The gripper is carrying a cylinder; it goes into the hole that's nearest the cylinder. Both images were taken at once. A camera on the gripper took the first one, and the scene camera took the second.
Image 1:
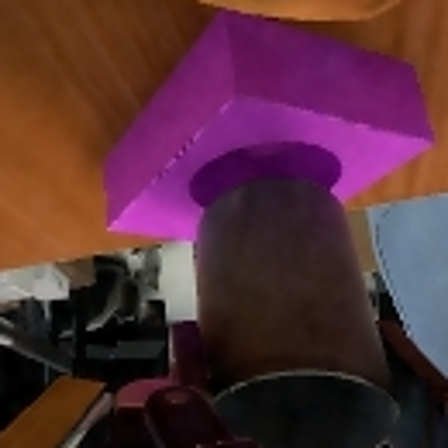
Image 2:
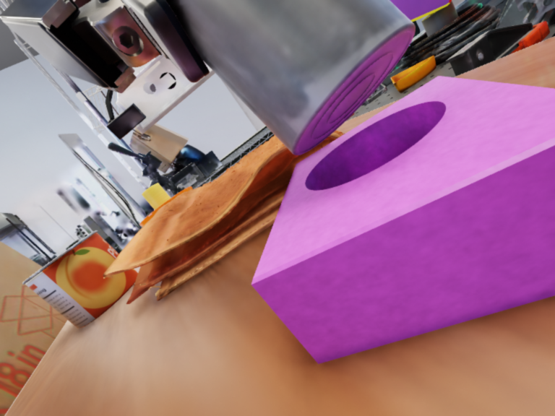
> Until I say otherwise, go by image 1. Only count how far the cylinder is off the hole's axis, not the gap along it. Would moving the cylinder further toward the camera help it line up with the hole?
Yes
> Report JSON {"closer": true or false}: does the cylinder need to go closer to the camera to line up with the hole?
{"closer": true}
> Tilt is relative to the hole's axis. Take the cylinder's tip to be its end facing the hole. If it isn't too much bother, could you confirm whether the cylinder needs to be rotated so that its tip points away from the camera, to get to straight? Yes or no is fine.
No
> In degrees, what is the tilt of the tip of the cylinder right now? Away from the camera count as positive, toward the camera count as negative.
+22°
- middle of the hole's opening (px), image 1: [264, 182]
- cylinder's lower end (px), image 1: [271, 232]
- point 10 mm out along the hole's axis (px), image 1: [268, 213]
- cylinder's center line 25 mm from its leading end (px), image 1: [280, 299]
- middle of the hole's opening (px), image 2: [366, 145]
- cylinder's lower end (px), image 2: [351, 100]
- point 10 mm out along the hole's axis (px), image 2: [350, 117]
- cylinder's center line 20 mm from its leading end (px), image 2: [301, 51]
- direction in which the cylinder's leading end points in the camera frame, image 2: [0.67, 0.73, -0.09]
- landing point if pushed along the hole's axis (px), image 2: [375, 143]
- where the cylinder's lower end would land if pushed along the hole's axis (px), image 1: [264, 188]
